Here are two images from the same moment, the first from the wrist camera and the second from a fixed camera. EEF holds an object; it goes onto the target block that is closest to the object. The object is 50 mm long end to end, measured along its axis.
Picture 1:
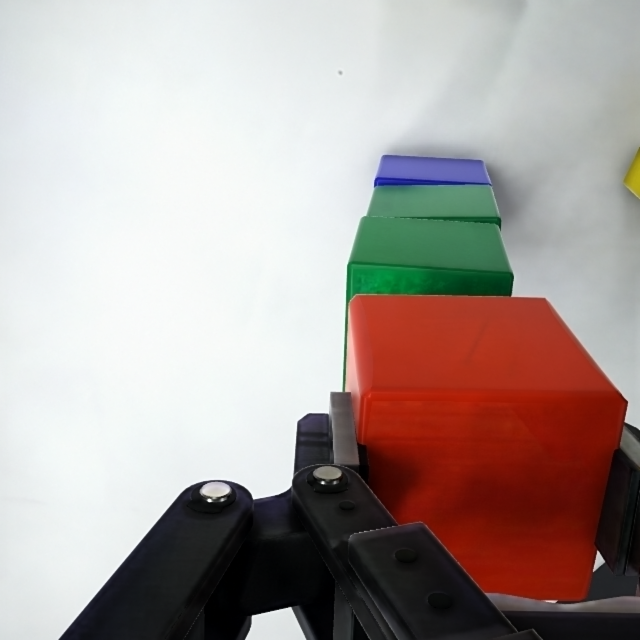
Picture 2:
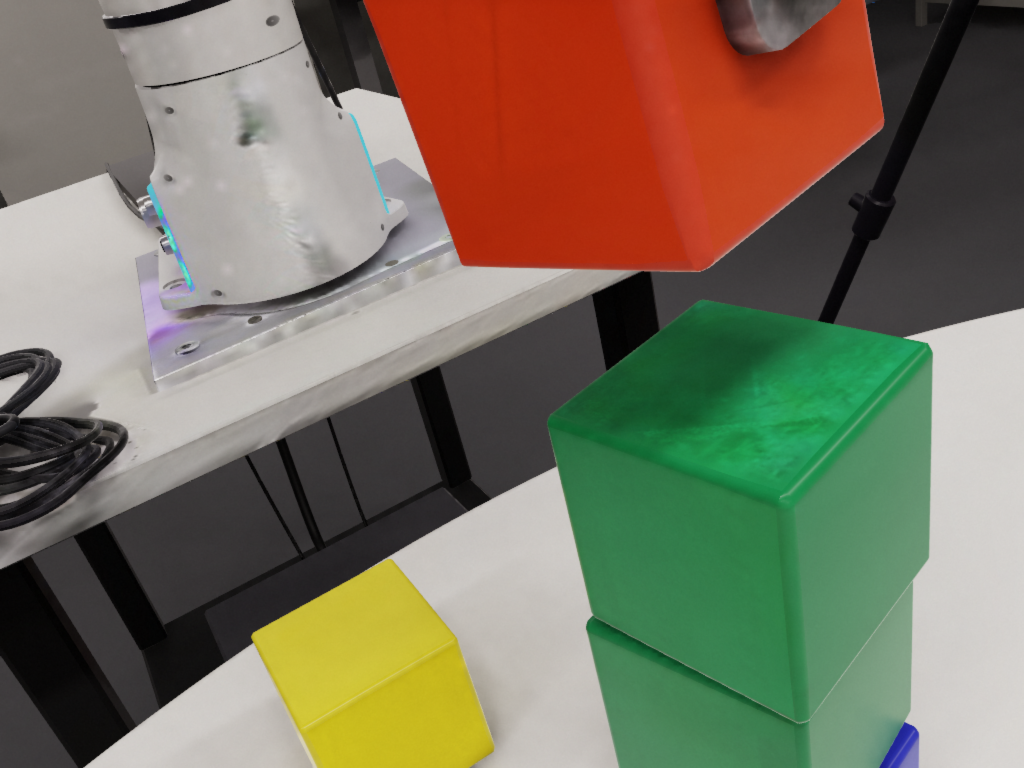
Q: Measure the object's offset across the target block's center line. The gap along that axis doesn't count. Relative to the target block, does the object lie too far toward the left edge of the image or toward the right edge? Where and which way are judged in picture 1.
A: It lies too far toward the right edge.
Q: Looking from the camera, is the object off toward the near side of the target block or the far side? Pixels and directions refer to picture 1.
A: Near side
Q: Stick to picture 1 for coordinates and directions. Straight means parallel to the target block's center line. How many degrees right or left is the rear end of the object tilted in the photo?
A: 8° right.
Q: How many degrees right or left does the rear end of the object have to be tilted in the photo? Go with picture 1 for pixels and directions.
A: 8° left.
